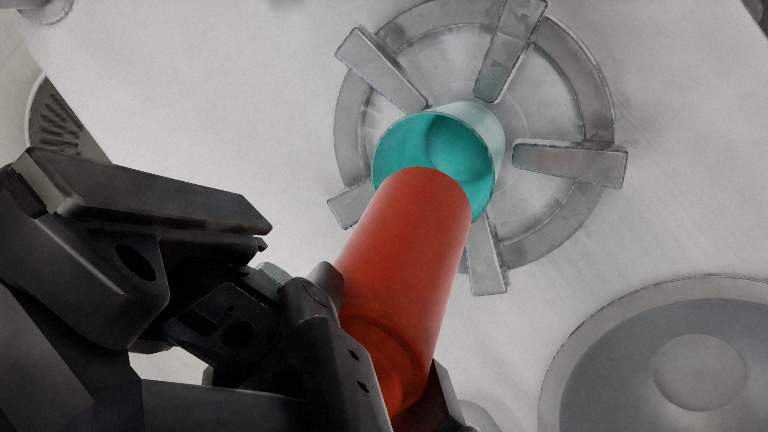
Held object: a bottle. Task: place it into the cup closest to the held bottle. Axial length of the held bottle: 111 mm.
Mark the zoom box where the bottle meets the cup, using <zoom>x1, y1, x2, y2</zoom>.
<zoom>220, 60, 540, 380</zoom>
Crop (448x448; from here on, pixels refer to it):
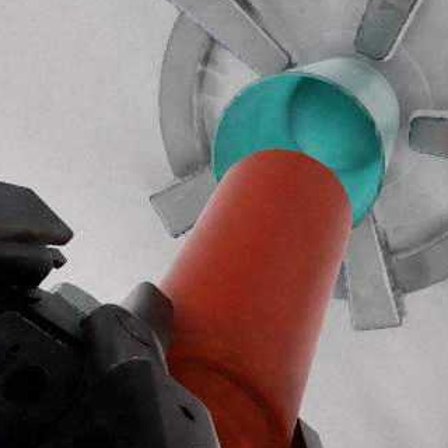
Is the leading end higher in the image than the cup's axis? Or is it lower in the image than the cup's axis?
Lower
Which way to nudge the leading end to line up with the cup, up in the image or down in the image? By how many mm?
Up, 7.8 mm
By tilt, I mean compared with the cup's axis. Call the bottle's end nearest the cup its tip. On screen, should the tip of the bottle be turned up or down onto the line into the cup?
down
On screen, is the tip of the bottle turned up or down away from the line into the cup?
up
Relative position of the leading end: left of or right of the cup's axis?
Right
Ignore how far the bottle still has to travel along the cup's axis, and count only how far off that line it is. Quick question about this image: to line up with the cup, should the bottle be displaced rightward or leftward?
It should be displaced leftward.
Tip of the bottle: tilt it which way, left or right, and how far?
3° to the right
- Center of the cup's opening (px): (295, 161)
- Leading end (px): (282, 213)
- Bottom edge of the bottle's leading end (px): (284, 273)
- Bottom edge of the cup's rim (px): (293, 243)
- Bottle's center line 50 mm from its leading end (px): (236, 322)
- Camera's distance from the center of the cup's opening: 26.3 cm
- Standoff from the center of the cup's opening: 22.2 mm
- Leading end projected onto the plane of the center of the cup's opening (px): (303, 190)
